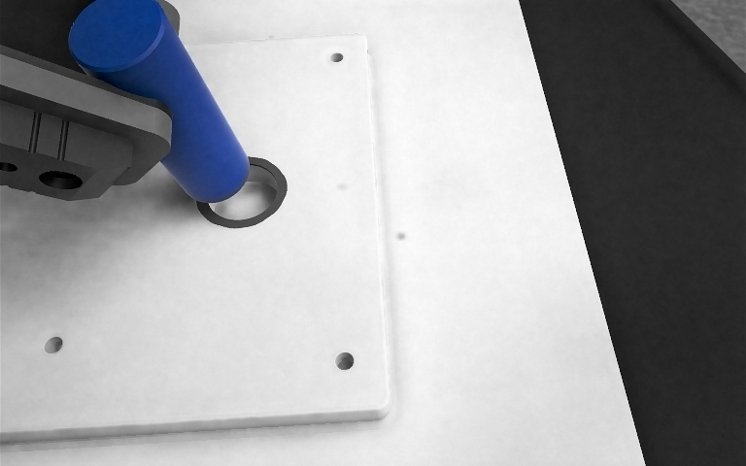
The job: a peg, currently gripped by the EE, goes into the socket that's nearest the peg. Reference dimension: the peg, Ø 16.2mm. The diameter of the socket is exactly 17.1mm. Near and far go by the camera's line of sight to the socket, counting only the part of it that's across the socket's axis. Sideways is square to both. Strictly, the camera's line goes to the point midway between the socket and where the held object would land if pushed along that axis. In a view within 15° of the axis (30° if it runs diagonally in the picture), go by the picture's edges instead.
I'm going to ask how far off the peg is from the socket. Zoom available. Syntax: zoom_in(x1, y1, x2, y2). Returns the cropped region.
zoom_in(10, 0, 410, 400)
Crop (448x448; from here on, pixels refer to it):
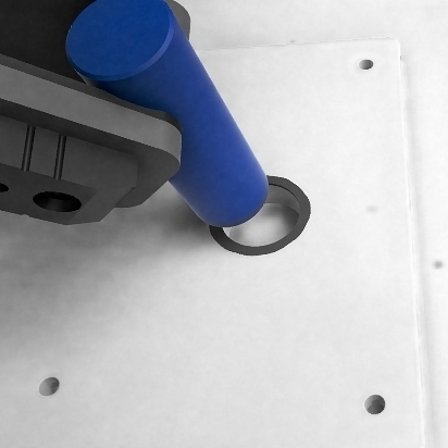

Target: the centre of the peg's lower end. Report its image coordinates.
(230, 192)

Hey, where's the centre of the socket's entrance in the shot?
(260, 213)

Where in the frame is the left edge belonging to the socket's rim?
(221, 227)

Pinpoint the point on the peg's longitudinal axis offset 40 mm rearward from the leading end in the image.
(145, 71)

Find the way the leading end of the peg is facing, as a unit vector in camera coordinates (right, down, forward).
[0.11, 0.38, 0.92]

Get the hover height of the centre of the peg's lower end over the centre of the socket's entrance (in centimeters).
0.89 cm

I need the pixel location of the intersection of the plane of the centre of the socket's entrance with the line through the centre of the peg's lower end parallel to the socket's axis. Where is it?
(240, 218)

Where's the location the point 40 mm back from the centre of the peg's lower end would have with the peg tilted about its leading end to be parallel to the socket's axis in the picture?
(169, 34)

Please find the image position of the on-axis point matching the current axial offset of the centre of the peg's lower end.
(251, 187)

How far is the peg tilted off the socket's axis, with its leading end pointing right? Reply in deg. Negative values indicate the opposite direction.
+7.5

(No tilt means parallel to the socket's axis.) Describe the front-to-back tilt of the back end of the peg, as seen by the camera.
Leaning toward the camera

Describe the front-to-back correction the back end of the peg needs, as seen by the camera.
Leaning away from the camera

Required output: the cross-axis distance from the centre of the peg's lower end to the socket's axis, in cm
0.43 cm
